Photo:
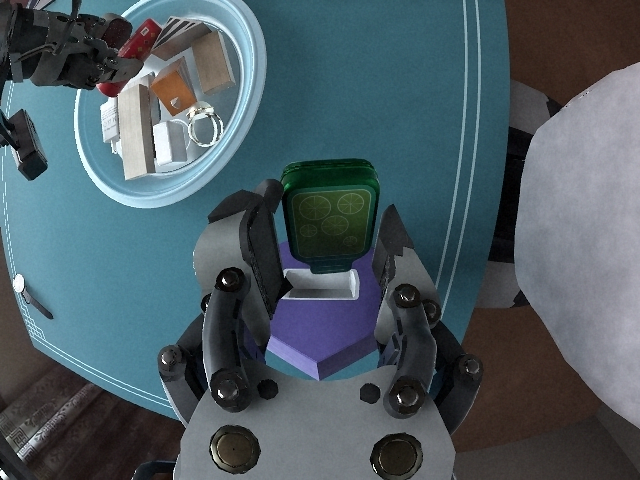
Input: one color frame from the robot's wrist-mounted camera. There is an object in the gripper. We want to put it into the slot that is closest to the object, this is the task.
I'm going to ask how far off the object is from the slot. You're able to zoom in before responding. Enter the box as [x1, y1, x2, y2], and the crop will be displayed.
[220, 130, 450, 360]
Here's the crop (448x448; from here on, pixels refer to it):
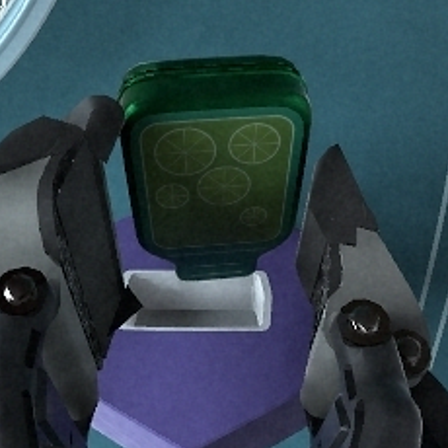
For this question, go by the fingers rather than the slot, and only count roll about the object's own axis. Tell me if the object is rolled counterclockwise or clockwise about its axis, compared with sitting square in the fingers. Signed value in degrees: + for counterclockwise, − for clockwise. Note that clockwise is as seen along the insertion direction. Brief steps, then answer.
Across its leading end, its midline runs from [175, 262] to [251, 256]
Square in the fingers, that would run from [175, 258] to [251, 260]
So it's rolled about 7° counterclockwise
=> 7
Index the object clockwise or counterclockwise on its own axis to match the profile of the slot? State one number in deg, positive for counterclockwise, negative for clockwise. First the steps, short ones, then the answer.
Across its leading end, its midline runs from [175, 262] to [251, 256]
Matched to the slot, that would run from [175, 259] to [251, 259]
So it's rolled about 6° counterclockwise
=> -6
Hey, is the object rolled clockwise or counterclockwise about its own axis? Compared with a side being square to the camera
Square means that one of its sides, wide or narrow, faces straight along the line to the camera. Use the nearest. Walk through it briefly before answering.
Across its leading end, its midline runs from [175, 262] to [251, 256]
Square to the camera, that would run from [175, 259] to [251, 259]
So it's rolled about 6° counterclockwise
=> Counterclockwise
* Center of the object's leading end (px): [213, 259]
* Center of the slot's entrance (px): [193, 299]
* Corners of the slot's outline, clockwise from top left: [127, 272], [262, 273], [265, 327], [120, 326]
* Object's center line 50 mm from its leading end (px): [213, 126]
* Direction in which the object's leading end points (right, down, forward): [0.03, 0.66, 0.75]
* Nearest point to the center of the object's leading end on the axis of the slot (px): [190, 259]
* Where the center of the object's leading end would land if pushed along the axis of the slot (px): [214, 299]
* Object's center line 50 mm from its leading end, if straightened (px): [211, 125]
